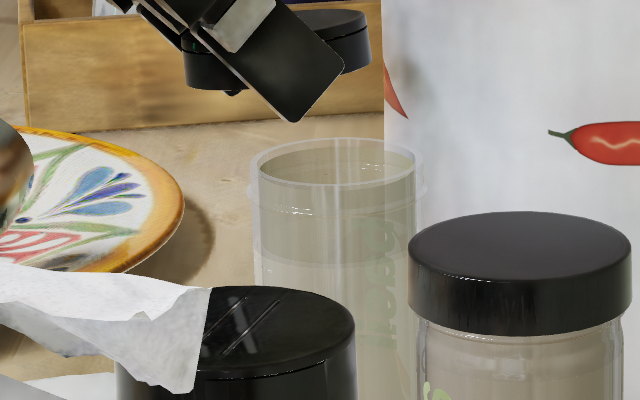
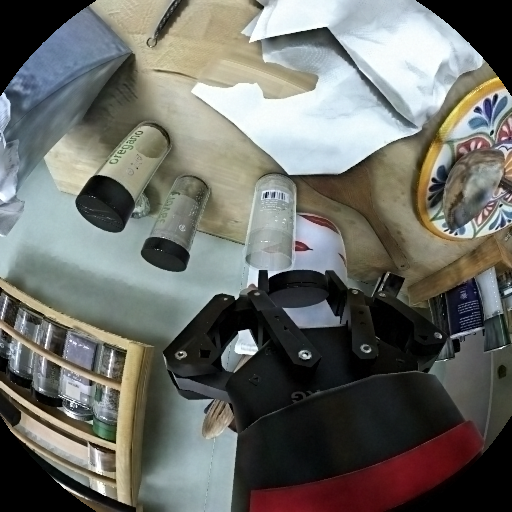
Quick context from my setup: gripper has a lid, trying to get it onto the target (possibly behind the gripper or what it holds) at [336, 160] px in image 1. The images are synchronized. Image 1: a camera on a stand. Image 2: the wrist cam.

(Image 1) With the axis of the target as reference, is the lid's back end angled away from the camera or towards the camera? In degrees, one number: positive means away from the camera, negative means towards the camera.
5

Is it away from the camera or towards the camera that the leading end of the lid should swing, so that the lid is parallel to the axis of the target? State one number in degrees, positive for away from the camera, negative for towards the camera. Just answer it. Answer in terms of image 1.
5

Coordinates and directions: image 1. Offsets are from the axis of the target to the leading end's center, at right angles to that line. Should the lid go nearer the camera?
Yes

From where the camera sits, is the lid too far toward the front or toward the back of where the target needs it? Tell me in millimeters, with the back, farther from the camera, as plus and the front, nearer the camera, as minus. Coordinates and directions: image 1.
+21.2 mm

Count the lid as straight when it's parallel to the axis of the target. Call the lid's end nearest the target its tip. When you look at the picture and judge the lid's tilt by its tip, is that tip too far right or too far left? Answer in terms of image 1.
The tip is too far right.
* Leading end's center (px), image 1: (279, 71)
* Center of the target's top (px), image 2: (268, 263)
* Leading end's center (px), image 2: (296, 283)
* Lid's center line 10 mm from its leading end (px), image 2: (297, 295)
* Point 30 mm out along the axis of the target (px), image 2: (264, 295)
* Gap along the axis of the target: 19.6 mm
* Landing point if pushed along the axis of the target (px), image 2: (297, 262)
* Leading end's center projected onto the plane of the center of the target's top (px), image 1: (281, 141)

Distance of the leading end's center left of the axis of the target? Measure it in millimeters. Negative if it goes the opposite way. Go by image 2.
-25.1

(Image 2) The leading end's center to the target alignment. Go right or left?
Left
